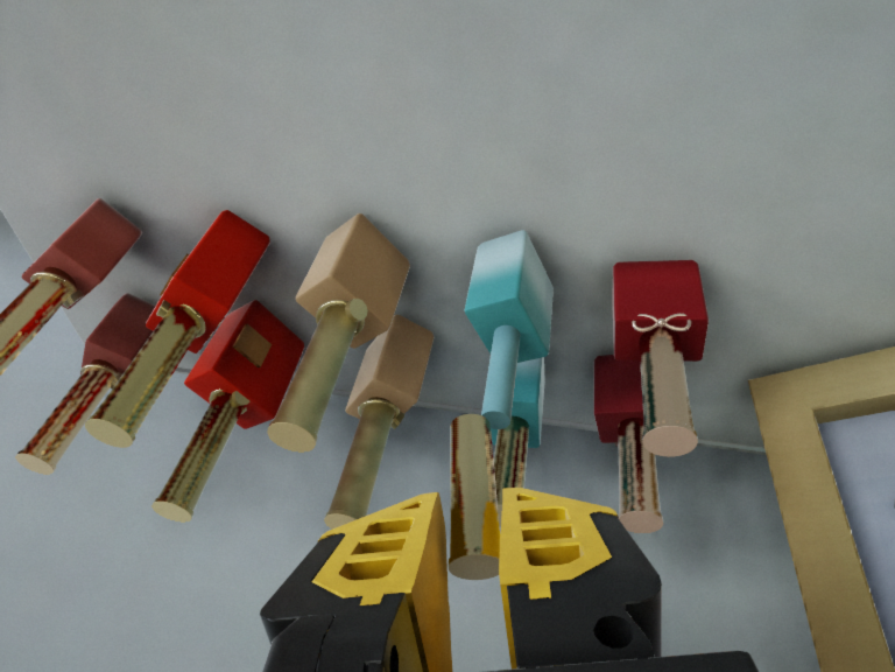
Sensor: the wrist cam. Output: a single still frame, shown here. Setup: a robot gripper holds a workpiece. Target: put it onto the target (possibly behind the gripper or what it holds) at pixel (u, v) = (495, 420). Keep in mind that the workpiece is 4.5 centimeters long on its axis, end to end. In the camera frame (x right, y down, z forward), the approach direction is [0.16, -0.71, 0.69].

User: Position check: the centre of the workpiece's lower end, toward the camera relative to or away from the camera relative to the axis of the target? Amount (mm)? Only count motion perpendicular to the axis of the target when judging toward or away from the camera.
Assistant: away, 0.9 mm
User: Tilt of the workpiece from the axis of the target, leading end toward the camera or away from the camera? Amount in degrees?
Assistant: away, 2 degrees
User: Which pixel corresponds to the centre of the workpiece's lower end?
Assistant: [470, 426]
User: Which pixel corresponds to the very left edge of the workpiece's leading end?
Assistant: [450, 425]
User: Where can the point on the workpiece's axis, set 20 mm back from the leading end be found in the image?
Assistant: [472, 483]
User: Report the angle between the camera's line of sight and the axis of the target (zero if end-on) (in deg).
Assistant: 54 degrees
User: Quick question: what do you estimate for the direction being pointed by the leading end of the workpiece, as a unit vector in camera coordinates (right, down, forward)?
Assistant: [-0.01, -0.71, 0.71]
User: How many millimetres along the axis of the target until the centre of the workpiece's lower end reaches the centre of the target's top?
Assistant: 3.1 mm
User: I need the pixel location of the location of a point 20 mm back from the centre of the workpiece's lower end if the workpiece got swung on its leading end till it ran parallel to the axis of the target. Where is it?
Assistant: [460, 483]
